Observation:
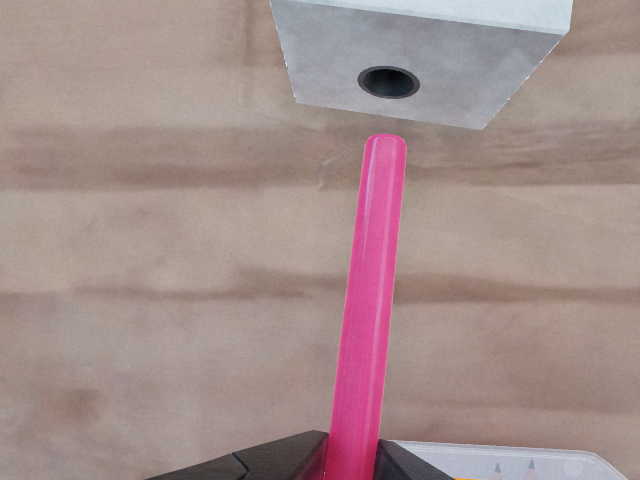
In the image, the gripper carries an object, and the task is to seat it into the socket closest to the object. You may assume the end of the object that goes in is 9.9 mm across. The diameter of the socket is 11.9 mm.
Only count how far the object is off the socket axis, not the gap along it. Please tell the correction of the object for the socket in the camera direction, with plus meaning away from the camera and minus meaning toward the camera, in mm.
+0.9 mm
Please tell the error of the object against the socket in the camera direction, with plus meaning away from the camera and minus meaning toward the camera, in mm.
-0.9 mm
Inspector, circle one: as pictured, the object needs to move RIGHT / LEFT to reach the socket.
Left
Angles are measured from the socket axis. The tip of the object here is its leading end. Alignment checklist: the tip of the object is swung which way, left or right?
left
